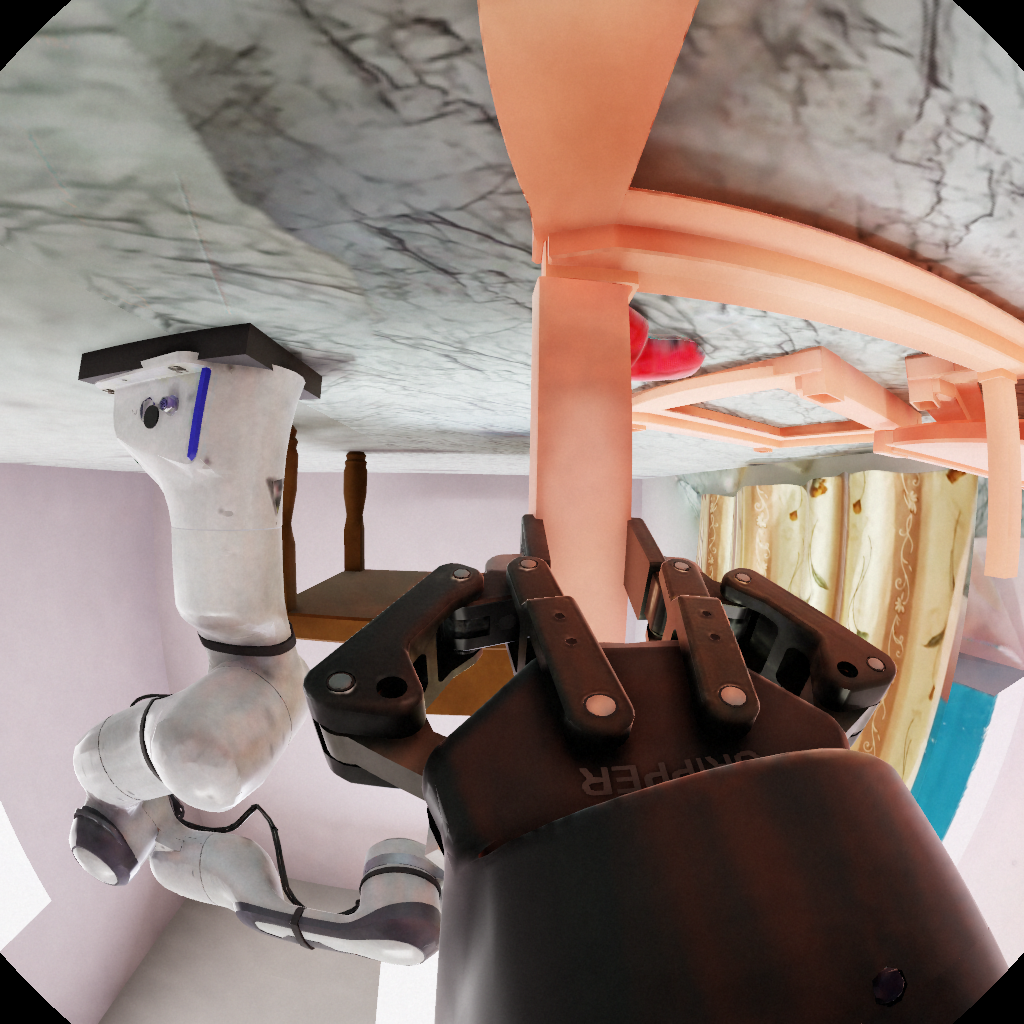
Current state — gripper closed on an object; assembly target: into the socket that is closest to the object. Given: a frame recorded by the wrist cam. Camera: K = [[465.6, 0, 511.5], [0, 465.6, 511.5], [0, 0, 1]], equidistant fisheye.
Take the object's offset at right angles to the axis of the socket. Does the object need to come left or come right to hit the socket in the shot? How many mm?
Right, 4 mm
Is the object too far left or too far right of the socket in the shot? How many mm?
Left, 4 mm
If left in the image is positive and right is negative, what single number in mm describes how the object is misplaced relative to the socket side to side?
+4 mm
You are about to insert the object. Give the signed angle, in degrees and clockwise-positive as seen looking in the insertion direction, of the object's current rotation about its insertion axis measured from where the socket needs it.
+5.1°
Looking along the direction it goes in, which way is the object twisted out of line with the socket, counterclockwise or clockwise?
It's twisted 5.1° clockwise out of line.
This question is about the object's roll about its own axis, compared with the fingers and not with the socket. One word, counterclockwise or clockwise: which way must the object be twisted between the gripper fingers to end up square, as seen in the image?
counterclockwise
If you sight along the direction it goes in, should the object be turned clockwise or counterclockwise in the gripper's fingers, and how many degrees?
Counterclockwise, 3.3 degrees
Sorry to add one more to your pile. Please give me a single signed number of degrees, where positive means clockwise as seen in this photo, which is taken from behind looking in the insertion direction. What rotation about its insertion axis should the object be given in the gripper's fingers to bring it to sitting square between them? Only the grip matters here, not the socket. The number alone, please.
-3.3
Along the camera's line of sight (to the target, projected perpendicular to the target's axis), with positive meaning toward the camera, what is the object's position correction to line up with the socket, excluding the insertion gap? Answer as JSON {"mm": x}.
{"mm": -14}
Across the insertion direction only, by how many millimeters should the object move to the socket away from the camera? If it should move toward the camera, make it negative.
+14 mm
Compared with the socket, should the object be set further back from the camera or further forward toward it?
Further back
